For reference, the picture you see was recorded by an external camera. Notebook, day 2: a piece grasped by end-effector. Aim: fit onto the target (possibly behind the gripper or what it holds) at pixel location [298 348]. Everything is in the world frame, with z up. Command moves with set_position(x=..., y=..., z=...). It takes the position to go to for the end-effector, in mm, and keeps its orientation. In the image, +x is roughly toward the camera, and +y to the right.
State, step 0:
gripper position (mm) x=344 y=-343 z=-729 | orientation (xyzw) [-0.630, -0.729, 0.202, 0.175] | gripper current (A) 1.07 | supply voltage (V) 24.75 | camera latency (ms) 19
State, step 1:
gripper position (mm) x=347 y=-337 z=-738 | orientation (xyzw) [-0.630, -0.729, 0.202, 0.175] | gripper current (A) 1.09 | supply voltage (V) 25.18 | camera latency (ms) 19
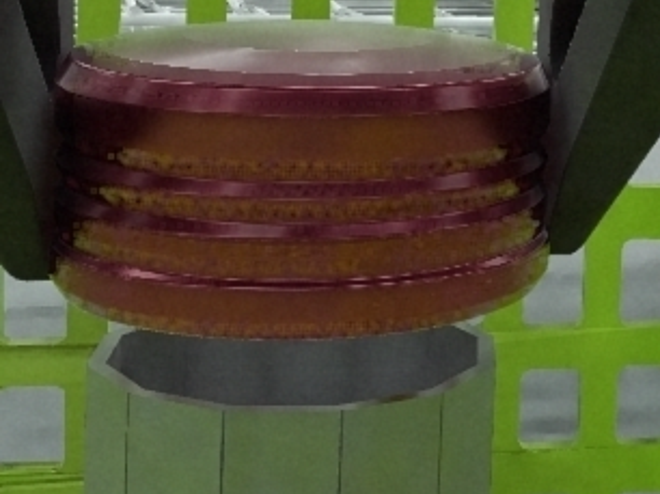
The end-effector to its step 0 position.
set_position(x=344, y=-343, z=-729)
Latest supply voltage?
25.18 V
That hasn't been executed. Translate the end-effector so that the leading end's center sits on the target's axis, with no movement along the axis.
set_position(x=343, y=-338, z=-738)
